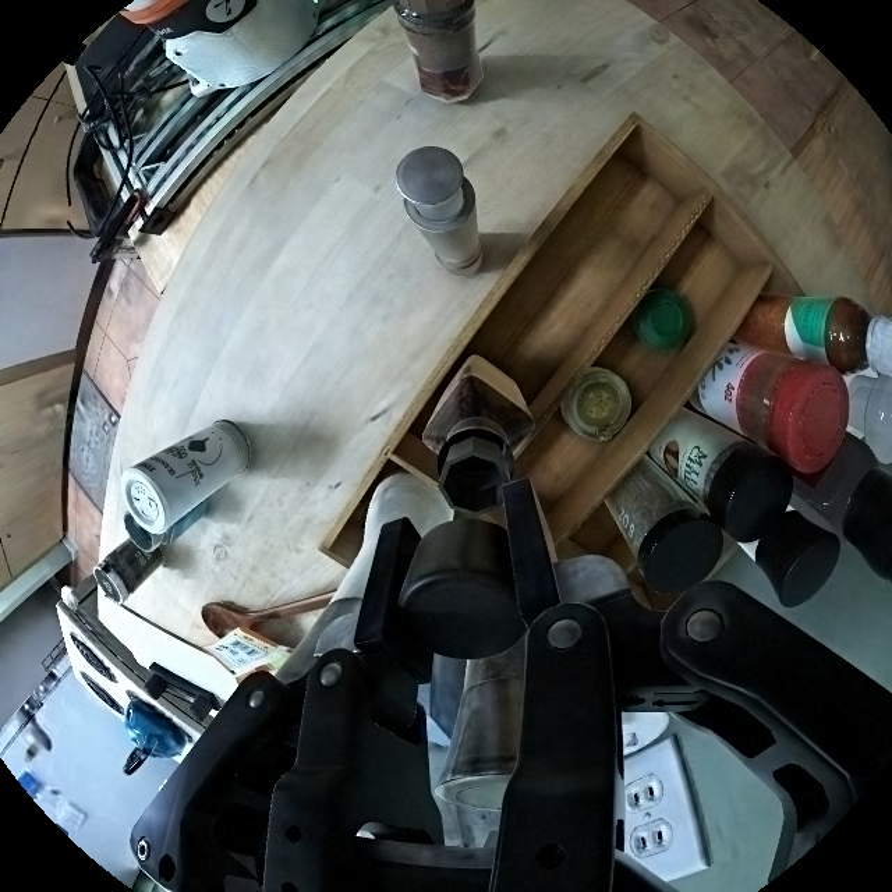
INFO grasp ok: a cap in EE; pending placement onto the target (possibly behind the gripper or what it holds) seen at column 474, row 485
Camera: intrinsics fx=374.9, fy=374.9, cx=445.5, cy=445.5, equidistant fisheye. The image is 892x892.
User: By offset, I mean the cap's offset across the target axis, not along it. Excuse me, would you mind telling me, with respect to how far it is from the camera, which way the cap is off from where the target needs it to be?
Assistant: Too far from the camera
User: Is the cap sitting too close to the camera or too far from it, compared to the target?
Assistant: Too far
